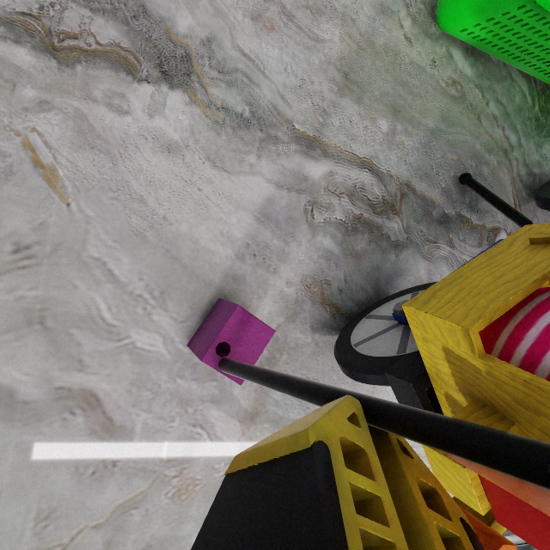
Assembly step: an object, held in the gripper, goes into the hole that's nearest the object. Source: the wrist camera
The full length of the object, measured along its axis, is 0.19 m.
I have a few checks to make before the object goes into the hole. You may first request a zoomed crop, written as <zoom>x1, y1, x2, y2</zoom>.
<zoom>160, 310, 260, 410</zoom>
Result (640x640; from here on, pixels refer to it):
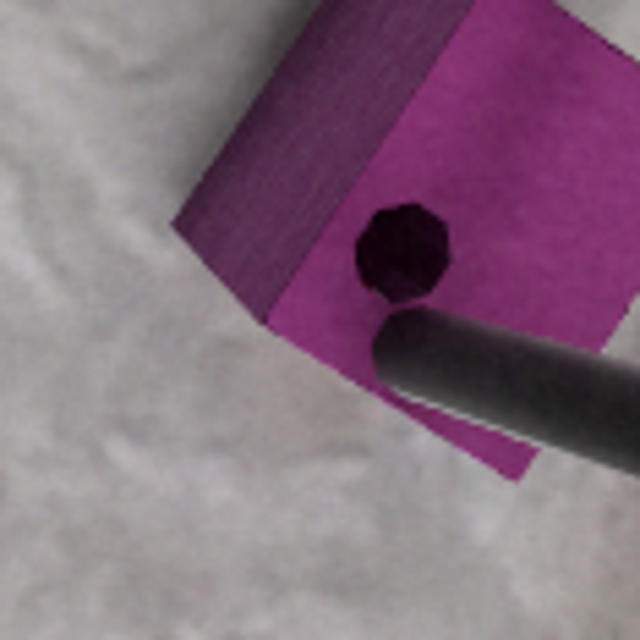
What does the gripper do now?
Tilt the object's back end 4.4 deg to the left and 7.1 deg toward the bottom of the picture, pivoting on its leading end. Shift the object 0.6 mm to the right and 8.5 mm toward the top of the picture. Then slide it straight in.
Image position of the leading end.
(405, 348)
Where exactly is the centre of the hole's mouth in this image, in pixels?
(403, 253)
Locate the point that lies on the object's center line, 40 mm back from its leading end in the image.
(568, 400)
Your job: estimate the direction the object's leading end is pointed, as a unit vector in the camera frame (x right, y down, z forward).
[-0.45, 0.09, 0.89]
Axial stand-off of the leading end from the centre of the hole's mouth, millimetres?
3.1 mm
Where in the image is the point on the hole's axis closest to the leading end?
(411, 259)
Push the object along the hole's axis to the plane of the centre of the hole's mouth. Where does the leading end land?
(397, 341)
